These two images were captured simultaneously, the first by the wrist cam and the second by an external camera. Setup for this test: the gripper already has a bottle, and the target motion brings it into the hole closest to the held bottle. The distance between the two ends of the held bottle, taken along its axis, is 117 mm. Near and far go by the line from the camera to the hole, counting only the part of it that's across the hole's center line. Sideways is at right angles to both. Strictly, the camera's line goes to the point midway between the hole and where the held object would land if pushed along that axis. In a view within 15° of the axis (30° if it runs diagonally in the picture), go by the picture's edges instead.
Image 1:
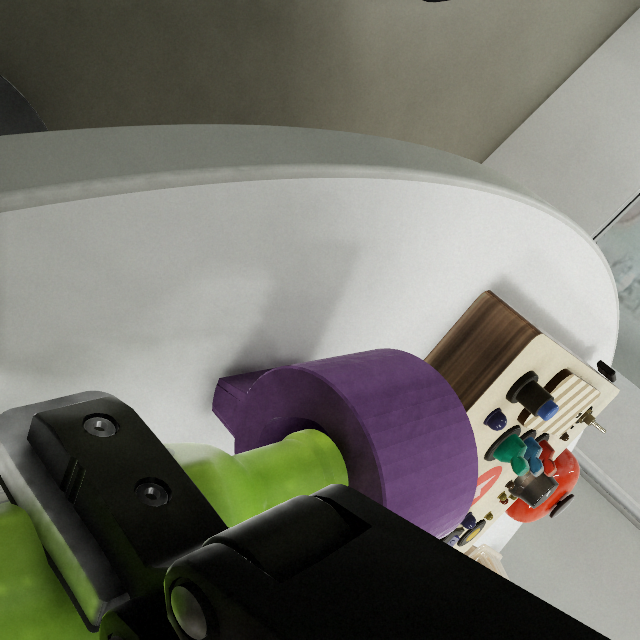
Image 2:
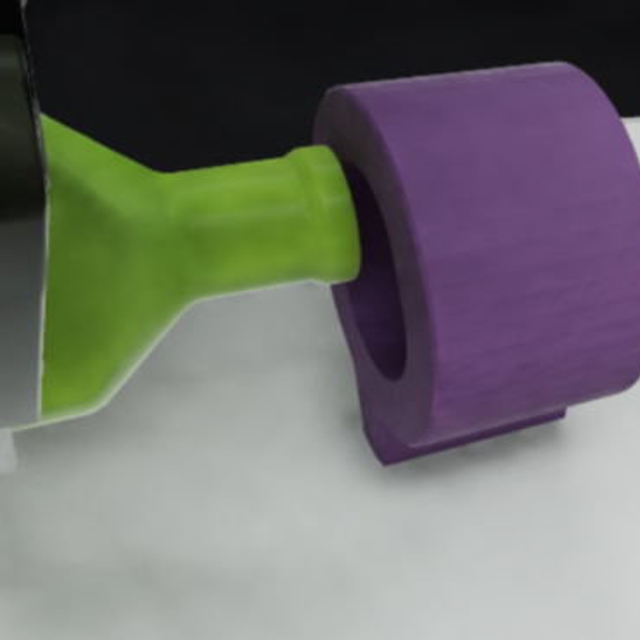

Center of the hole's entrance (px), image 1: [299, 477]
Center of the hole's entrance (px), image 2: [367, 273]
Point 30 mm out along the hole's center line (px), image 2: [166, 311]
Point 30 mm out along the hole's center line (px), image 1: [197, 513]
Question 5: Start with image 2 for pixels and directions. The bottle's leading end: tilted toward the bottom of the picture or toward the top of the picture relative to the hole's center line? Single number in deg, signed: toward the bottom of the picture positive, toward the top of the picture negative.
0
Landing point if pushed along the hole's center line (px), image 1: [323, 470]
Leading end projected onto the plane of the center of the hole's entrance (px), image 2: [351, 211]
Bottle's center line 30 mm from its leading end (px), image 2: [133, 247]
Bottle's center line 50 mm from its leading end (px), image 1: [121, 536]
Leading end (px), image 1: [318, 472]
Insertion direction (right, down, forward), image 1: [0.73, -0.09, 0.68]
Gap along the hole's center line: 1.9 mm
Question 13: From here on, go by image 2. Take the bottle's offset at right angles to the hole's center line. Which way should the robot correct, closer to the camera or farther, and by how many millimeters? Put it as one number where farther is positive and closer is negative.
-1.5 mm
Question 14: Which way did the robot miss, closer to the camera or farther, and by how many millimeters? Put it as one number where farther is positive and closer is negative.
+1.5 mm
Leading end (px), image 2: [339, 213]
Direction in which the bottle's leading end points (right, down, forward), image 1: [0.73, -0.08, 0.68]
